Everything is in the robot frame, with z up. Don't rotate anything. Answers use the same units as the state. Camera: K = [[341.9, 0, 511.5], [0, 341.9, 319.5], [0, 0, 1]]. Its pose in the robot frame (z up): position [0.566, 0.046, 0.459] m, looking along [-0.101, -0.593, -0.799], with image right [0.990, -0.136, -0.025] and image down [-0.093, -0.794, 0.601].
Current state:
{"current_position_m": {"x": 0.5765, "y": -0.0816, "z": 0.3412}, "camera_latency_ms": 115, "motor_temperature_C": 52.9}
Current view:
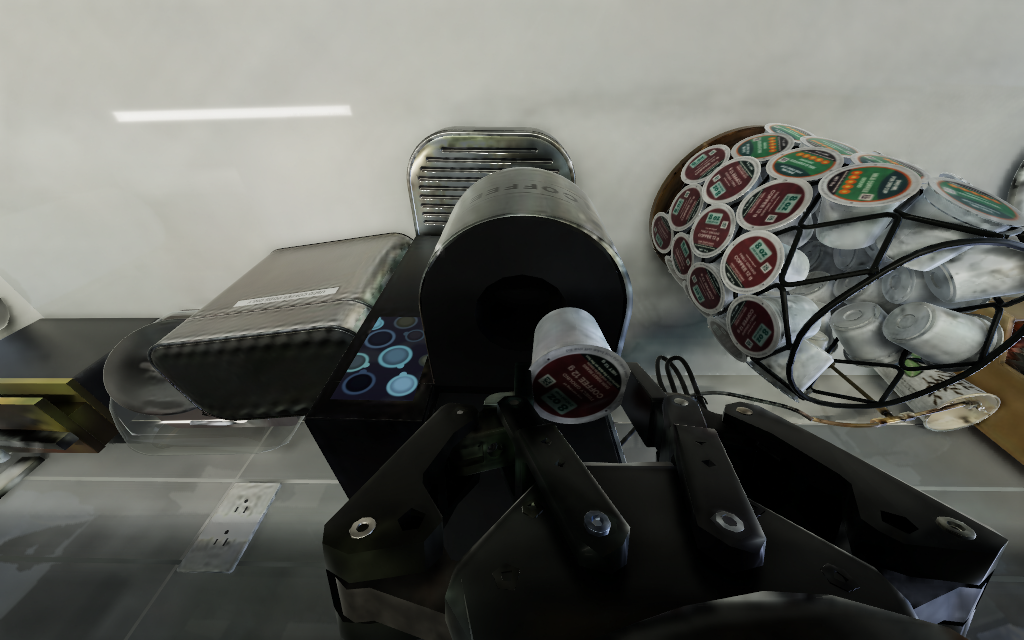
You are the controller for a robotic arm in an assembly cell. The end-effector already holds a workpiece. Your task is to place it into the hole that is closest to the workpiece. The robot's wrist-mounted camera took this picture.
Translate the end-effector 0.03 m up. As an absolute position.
{"x": 0.5765, "y": -0.0816, "z": 0.3712}
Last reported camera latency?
115 ms
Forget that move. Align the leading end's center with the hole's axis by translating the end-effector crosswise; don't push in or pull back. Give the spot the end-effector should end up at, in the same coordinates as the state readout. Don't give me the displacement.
{"x": 0.5517, "y": -0.0743, "z": 0.3412}
